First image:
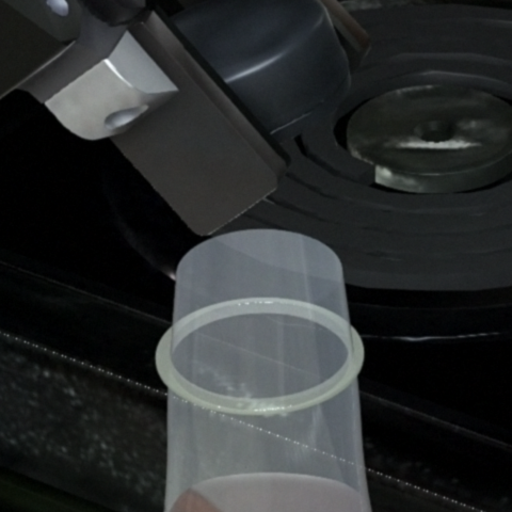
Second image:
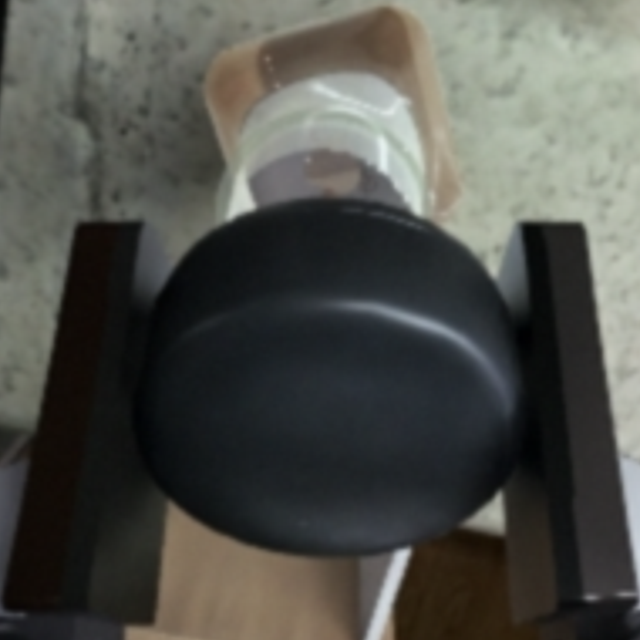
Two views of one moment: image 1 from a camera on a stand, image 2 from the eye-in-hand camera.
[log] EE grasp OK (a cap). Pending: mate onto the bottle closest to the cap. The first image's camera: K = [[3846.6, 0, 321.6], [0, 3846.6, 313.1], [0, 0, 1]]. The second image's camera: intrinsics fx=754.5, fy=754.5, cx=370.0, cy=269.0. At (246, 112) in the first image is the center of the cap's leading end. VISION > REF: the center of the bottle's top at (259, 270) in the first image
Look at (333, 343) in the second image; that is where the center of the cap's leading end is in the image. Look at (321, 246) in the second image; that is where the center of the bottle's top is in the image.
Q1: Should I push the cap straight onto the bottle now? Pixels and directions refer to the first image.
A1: No. Tilt the cap's rear end 16° right and 7° closer to the camera, pivoting on its leading end. Move the cap 2.6 mm farther from the camera. Then push it straight on.
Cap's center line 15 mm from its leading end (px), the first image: (220, 38)
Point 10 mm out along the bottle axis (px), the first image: (257, 223)
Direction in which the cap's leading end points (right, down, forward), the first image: [0.30, 0.85, 0.43]
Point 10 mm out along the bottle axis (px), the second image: (318, 268)
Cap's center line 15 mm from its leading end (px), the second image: (329, 446)
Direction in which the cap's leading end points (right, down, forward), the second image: [-0.01, -0.60, 0.80]
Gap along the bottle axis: 35.0 mm
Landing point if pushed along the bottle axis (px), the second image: (340, 248)
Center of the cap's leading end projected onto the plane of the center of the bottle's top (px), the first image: (252, 277)
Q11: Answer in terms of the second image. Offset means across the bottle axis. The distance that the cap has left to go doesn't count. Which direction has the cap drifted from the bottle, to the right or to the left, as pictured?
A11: It has drifted to the right.
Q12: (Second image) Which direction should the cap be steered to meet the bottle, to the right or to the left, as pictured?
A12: It should be steered to the left.
